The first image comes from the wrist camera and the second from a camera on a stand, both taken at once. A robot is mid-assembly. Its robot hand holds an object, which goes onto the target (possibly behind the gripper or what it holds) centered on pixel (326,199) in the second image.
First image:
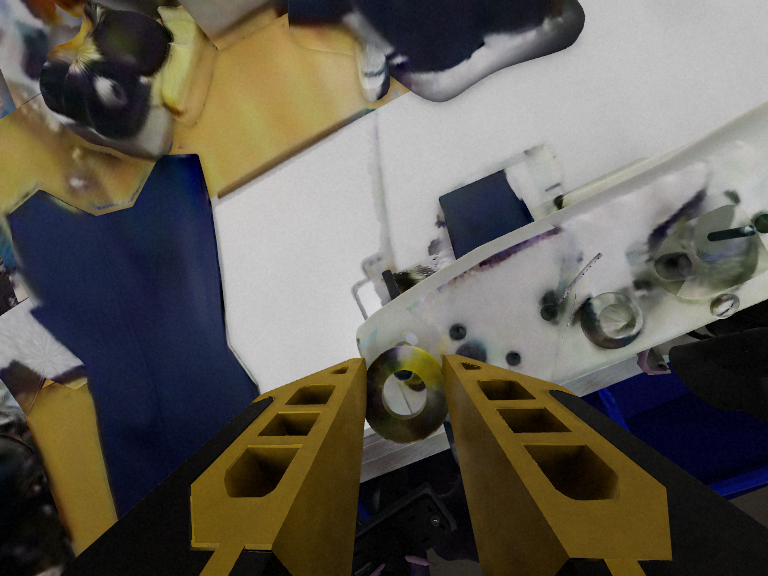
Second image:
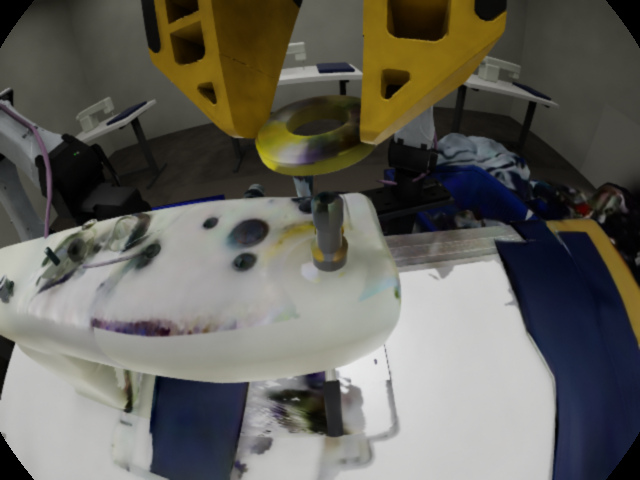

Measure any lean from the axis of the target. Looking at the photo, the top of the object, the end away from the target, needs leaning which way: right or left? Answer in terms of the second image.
right
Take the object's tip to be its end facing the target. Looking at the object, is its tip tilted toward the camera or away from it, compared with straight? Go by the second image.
away
